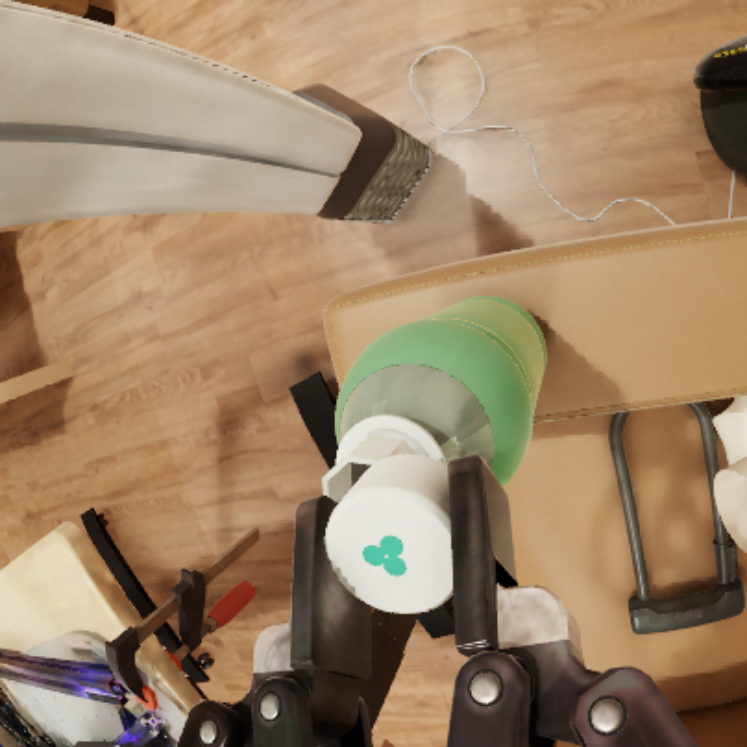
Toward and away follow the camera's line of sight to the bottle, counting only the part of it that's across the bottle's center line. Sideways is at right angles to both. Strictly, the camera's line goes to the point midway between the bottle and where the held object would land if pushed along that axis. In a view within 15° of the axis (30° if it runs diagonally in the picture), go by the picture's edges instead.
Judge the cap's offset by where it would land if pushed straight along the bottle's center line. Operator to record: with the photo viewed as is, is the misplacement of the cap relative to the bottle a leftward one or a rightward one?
Rightward

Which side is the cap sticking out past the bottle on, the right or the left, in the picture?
right

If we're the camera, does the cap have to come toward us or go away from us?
away from us

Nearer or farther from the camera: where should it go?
farther
